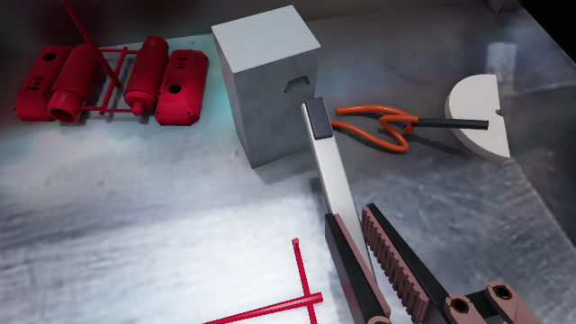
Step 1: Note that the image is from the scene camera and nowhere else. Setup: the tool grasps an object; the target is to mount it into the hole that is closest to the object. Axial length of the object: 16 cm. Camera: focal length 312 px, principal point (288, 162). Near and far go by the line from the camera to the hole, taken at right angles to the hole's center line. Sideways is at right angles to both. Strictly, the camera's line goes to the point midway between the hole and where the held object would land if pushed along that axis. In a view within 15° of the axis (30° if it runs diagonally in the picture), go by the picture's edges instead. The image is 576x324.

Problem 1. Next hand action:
Tilt the object's rear end 13° right and 5° to the near side, pivoting on its leading end. Shift the object 2.7 mm left and 5.4 mm to the near side. Then push it straight in.
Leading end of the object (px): (312, 101)
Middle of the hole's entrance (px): (297, 84)
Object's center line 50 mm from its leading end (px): (332, 172)
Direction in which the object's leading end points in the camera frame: [-0.22, -0.92, 0.32]
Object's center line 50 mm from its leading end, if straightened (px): (349, 162)
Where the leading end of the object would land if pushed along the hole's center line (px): (303, 86)
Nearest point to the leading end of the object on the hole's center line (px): (306, 99)
